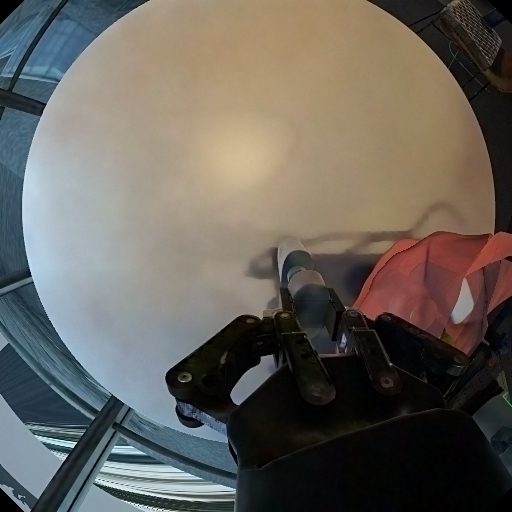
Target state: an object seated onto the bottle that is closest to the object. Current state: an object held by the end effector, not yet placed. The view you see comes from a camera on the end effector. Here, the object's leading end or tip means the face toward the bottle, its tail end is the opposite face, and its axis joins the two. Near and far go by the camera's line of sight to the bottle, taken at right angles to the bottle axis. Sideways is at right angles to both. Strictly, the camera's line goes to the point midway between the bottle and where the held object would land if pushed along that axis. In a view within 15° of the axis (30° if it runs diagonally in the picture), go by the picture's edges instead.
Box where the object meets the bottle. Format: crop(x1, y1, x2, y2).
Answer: crop(270, 250, 370, 350)
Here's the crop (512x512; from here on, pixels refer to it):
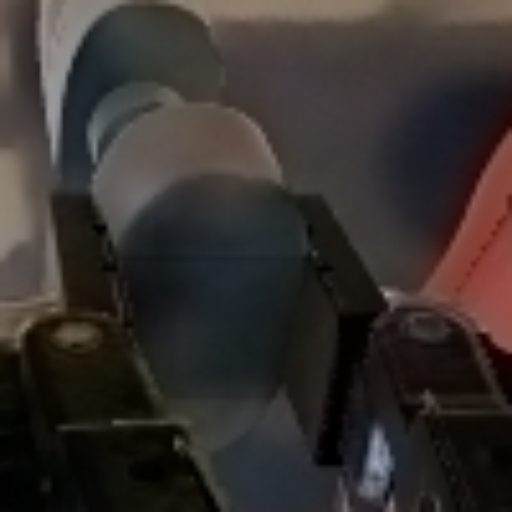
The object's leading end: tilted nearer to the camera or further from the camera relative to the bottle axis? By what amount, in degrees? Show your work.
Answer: If it were straight, the object would be seen about 24° from end-on
It's seen about 33° from end-on
Its tail end leans 33 - 24 = 9° further from the camera, so its leading end points nearer to the camera
Answer: 9 degrees nearer
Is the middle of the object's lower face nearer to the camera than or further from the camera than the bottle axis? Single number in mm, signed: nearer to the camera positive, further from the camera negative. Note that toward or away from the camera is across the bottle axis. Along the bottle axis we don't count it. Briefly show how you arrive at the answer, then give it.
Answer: Leading end at [176, 246], bottle at [151, 159]
Gap along the axis ≈ 22.4 mm
Pushed straight on, it lands at [158, 192]
Its miss has a component of 34.4 px further from the camera
Scale that way ≈ 5.86 px/mm
Offset = 34.4 / 5.86 = 5.9 mm
Answer: -5.9
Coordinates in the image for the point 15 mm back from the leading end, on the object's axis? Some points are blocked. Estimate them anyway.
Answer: [194, 305]
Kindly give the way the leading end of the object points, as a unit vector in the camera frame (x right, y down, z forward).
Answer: [0.02, -0.36, 0.93]
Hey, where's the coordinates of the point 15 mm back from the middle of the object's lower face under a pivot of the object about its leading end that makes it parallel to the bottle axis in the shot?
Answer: [191, 290]
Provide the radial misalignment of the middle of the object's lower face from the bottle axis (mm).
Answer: 5.9
